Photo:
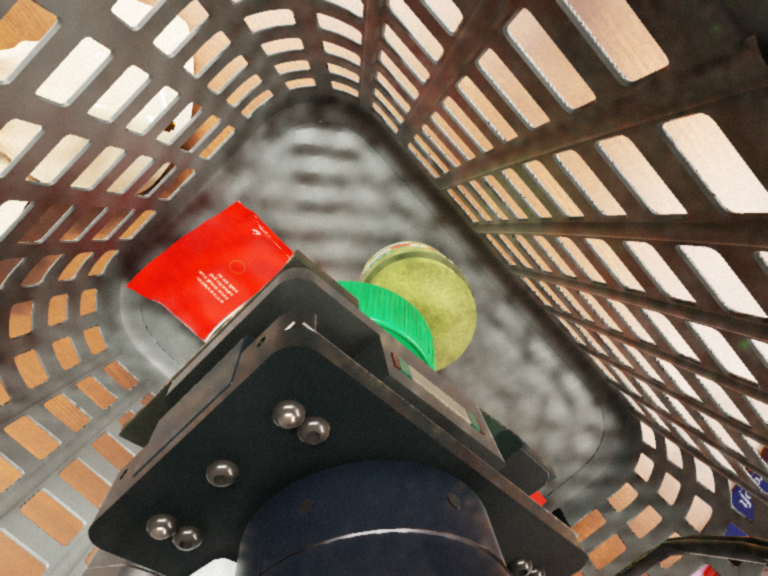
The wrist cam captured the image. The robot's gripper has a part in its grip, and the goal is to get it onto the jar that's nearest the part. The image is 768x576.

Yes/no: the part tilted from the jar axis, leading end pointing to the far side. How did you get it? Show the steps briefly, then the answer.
If it were straight, the part would be seen about 20° from end-on
It's seen about 41° from end-on
Its back end leans 41 - 20 = 21° to the far side, so its leading end points to the near side
Answer: no
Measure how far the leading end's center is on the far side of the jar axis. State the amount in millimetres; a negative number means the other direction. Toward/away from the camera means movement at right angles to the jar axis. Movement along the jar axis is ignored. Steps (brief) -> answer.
Leading end at [350, 350], jar at [418, 319]
Gap along the axis ≈ 47.2 mm
Pushed straight on, it lands at [354, 319]
Its miss has a component of 9.2 px to the near side
Scale that way ≈ 1.88 px/mm
Offset = 9.2 / 1.88 = 4.9 mm
Answer: -4.9
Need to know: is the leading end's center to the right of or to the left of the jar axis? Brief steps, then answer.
Leading end at [350, 350], jar at [418, 319]
Gap along the axis ≈ 47.2 mm
Pushed straight on, it lands at [354, 319]
Its miss has a component of 63.5 px left
Scale that way ≈ 1.95 px/mm
Offset = 63.5 / 1.95 = 32.6 mm
Answer: left
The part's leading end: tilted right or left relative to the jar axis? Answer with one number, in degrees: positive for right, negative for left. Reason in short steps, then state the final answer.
Leading end at [350, 350]
10 mm back along its center line: [348, 368]
If it were straight, that would be at [349, 359]
The difference has a component of 2.7 px left
At about 2.61 px/mm, that's 2.7 / 2.61 = 1.0 mm
Its back end leans asin(1.0 / 10) = 6° that way, so its leading end points right
Answer: 6
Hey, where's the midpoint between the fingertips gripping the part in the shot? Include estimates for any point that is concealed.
[348, 326]
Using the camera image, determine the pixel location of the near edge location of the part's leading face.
[332, 280]
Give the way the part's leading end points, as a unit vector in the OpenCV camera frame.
[0.02, -0.54, 0.84]
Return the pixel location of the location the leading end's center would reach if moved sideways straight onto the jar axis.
[431, 350]
